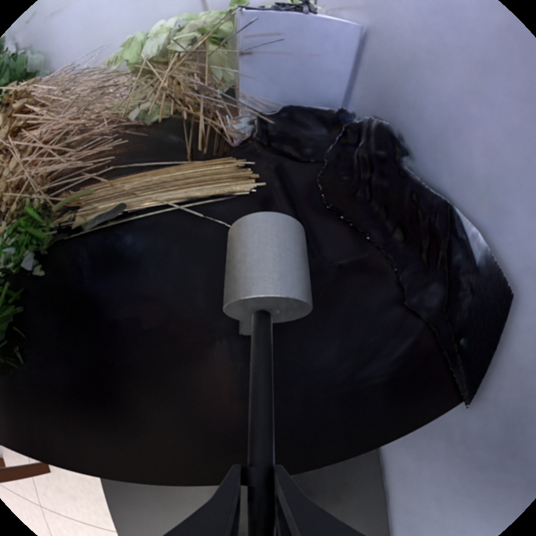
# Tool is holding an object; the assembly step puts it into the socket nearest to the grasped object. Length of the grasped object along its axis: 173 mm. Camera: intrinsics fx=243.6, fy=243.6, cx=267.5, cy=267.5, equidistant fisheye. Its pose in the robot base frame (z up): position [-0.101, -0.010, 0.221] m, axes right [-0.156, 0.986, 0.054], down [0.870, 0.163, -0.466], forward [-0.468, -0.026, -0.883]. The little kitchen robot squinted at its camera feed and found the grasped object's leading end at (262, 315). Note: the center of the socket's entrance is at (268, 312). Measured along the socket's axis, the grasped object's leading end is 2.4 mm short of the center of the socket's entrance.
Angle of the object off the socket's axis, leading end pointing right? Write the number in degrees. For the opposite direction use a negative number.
+1
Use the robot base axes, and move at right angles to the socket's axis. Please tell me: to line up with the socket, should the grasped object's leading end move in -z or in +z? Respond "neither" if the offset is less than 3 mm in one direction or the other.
neither
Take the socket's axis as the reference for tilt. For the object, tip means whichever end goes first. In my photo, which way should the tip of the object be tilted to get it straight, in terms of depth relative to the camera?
Toward the camera
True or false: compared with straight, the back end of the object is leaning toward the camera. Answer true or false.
true
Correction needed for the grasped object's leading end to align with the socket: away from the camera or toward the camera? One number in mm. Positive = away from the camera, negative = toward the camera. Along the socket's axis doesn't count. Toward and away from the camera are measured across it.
-0.2
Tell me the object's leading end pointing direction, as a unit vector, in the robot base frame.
[-0.94, -0.13, -0.33]
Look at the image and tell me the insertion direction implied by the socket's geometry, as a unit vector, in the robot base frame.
[-0.98, -0.17, 0.00]
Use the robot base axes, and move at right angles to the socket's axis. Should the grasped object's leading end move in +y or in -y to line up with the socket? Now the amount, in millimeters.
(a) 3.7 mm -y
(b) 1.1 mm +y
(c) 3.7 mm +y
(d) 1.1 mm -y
c
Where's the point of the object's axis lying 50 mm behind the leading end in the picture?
(261, 391)
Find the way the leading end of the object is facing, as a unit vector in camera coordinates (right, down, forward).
[0.00, -0.68, 0.73]
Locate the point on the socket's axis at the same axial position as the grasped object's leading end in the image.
(268, 315)
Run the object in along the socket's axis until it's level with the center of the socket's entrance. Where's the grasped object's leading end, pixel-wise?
(262, 312)
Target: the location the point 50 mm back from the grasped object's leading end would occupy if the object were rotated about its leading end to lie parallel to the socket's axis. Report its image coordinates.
(263, 395)
